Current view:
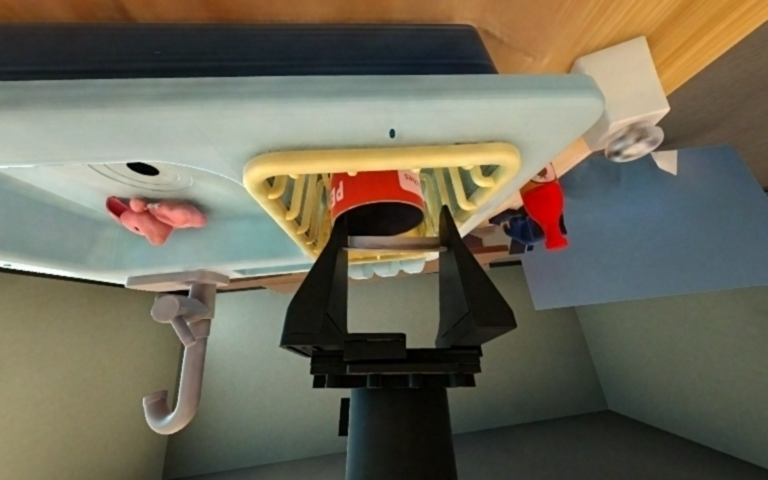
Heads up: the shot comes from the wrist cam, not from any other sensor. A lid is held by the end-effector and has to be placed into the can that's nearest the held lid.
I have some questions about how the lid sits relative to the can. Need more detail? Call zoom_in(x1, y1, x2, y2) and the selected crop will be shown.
zoom_in(250, 170, 440, 360)
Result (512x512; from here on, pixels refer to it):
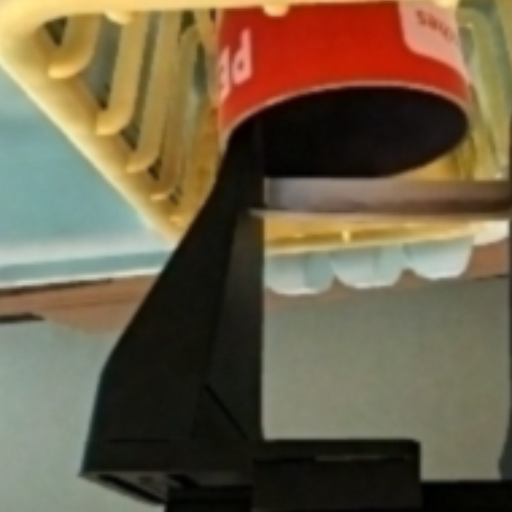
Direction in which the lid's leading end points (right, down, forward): [0.01, -1.00, -0.01]
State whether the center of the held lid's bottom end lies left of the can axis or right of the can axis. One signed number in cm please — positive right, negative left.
0.88
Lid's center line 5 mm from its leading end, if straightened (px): (391, 198)
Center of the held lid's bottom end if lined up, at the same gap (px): (352, 181)
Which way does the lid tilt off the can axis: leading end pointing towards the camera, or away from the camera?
Towards
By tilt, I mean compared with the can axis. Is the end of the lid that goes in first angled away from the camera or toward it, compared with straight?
toward
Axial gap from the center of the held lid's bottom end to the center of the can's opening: 1.05 cm
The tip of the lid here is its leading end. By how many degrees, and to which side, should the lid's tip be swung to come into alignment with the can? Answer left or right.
7 degrees, left
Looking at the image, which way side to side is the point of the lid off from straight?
Right
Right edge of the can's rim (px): (468, 127)
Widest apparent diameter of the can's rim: 242 px
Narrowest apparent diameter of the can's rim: 94 px
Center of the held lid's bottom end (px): (389, 178)
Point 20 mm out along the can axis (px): (356, 219)
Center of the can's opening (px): (348, 141)
